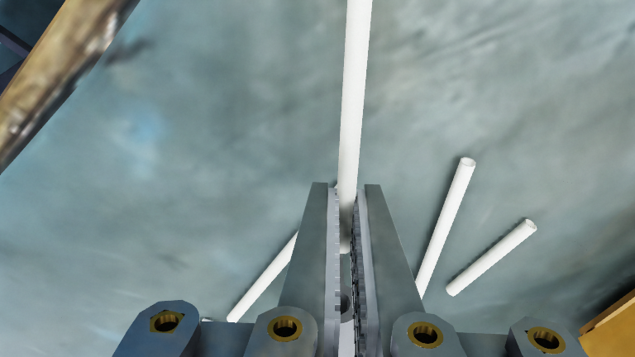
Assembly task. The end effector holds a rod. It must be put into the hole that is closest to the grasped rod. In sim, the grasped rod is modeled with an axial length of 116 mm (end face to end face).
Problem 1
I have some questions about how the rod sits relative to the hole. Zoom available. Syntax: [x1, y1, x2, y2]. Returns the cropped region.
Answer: [200, 97, 460, 357]
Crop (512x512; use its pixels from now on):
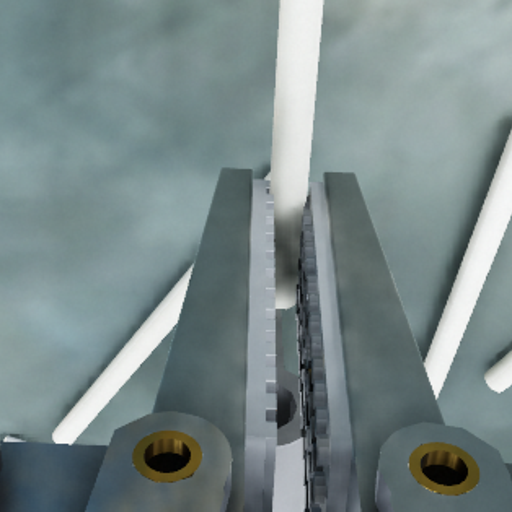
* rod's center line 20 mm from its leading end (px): (288, 195)
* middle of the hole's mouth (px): (269, 405)
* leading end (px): (281, 297)
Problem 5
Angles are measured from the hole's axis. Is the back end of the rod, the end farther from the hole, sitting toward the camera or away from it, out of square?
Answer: Away from it
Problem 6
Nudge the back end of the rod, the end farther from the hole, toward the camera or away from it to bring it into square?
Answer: Toward the camera
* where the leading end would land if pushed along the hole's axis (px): (270, 420)
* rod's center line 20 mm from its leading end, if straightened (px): (288, 203)
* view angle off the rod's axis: 47°
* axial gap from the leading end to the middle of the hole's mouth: 33.0 mm
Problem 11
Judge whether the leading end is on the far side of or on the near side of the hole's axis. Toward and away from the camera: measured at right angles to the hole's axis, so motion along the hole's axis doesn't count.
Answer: near side
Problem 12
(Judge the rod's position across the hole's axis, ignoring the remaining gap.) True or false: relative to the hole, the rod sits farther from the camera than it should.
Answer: False
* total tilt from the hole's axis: 5°
